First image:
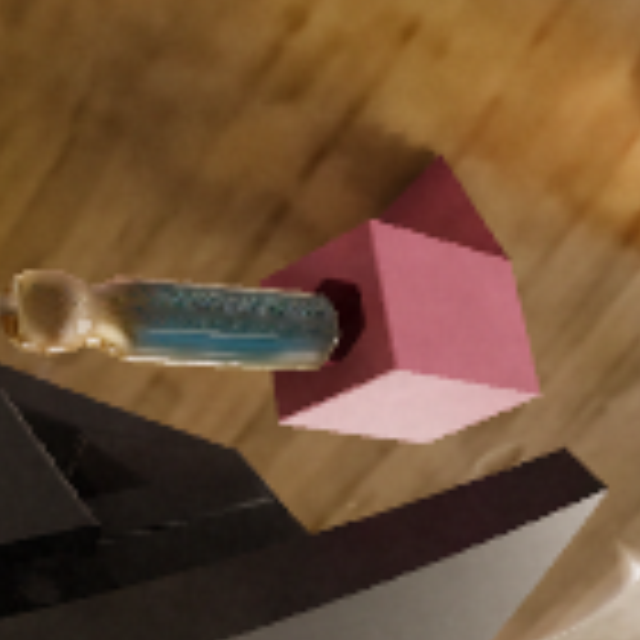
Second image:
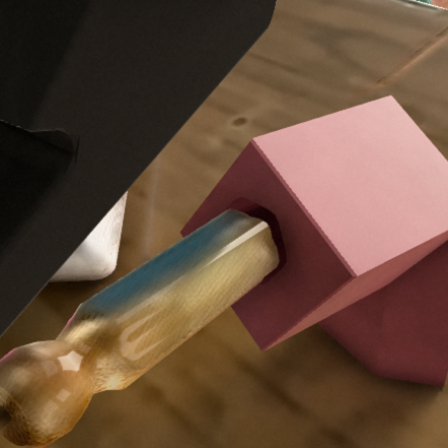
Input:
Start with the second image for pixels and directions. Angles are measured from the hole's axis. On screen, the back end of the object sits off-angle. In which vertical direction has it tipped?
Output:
Down

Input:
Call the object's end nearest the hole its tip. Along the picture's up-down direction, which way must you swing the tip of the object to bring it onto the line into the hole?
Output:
Downward

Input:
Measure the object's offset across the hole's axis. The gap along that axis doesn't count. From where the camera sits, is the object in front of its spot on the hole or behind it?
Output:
in front

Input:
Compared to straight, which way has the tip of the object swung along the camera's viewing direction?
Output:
Away from the camera

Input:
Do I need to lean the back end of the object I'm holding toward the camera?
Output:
No.

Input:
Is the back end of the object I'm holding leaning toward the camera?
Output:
Yes.
